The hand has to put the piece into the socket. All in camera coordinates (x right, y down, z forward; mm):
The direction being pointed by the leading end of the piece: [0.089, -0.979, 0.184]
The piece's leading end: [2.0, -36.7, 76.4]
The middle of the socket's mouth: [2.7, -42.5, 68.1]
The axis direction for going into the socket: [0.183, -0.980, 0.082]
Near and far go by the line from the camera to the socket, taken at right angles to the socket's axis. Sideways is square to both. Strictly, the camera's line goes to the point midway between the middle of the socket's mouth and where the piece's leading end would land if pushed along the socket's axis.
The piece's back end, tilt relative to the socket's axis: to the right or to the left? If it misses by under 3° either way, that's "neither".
right

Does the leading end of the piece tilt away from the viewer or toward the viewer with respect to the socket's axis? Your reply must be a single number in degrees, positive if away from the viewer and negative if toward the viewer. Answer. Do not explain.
6

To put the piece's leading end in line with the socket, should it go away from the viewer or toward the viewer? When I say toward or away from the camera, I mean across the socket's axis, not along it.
toward
